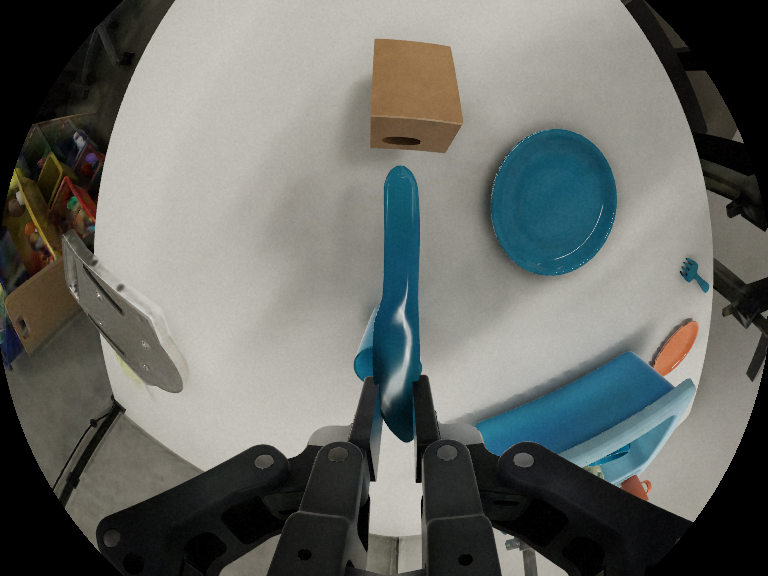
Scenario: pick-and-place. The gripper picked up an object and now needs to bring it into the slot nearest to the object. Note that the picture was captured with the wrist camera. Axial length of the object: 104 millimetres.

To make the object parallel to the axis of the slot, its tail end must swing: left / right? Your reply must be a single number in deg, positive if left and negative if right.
0
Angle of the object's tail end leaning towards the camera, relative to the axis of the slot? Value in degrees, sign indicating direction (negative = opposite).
-5
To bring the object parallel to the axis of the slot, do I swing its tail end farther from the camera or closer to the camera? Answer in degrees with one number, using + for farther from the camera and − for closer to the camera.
-5
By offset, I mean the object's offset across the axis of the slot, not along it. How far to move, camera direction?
3.3 mm away from the camera.
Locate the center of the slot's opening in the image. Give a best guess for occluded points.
(401, 140)
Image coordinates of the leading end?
(400, 166)
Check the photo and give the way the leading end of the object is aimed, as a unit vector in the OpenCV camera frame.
[0.00, -1.00, -0.10]
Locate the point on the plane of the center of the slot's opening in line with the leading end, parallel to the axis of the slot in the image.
(400, 136)
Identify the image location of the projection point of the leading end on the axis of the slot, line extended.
(401, 170)
